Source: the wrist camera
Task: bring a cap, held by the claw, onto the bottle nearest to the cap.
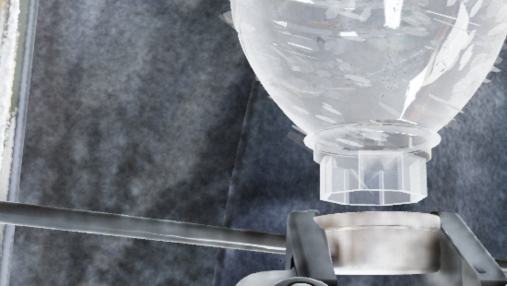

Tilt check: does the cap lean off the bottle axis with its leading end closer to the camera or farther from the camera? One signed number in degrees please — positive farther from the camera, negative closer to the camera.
-1.6
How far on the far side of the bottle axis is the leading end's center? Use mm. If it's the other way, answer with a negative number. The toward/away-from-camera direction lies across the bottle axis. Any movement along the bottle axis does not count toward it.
7
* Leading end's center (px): (374, 218)
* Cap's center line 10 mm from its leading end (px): (376, 263)
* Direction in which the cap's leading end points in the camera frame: [0.00, -0.97, 0.24]
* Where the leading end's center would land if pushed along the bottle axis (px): (373, 202)
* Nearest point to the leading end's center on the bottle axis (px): (372, 214)
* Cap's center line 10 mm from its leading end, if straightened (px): (375, 263)
